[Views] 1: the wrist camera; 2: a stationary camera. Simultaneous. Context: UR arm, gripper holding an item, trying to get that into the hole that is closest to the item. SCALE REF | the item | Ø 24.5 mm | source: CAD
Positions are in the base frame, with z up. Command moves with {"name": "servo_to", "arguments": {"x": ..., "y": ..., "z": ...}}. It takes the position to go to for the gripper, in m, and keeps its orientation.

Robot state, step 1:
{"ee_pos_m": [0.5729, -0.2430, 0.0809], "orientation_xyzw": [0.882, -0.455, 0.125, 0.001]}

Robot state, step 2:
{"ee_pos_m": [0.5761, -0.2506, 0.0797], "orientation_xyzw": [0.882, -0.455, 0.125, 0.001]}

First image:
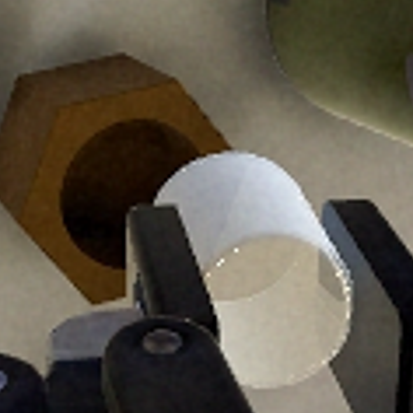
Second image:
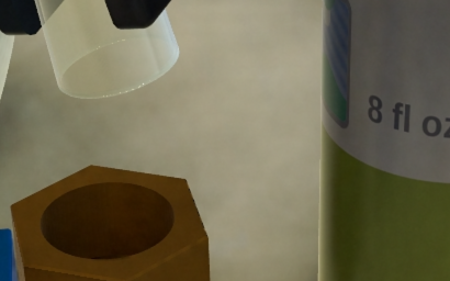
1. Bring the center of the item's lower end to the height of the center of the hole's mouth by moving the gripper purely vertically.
{"name": "servo_to", "arguments": {"x": 0.5761, "y": -0.2506, "z": 0.0451}}
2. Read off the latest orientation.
[0.882, -0.455, 0.125, 0.001]
